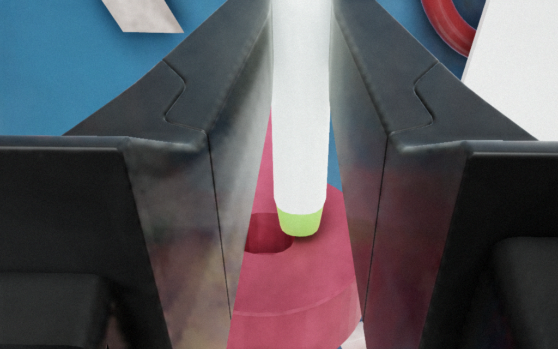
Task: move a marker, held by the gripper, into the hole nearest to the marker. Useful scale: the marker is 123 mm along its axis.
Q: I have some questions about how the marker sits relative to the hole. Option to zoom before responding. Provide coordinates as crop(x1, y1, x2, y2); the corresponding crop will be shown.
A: crop(220, 60, 440, 280)
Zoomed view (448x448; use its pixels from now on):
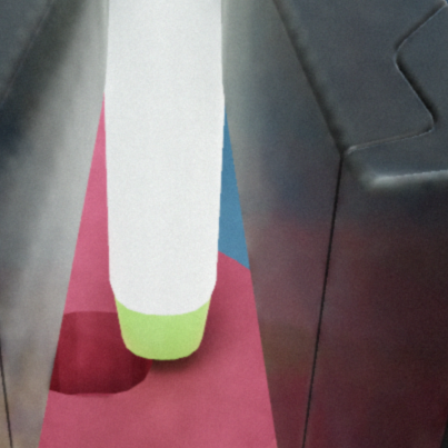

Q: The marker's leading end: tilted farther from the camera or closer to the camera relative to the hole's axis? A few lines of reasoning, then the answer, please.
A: Leading end at [162, 333]
30 mm back along its center line: [164, 138]
If it were straight, that would be at [163, 110]
The difference has a component of 25.0 px closer to the camera
At about 5.5 px/mm, that's 25.0 / 5.5 = 4.5 mm
Its rear end leans asin(4.5 / 30) = 9° that way, so its leading end points farther from the camera
Final answer: farther

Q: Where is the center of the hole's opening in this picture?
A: [90, 352]

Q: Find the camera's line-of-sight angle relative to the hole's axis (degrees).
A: 47°

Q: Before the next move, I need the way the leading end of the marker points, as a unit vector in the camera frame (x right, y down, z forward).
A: [0.02, 0.69, 0.72]

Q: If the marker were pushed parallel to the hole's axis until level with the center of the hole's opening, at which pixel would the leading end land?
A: [162, 352]

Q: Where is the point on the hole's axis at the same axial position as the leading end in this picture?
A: [90, 332]
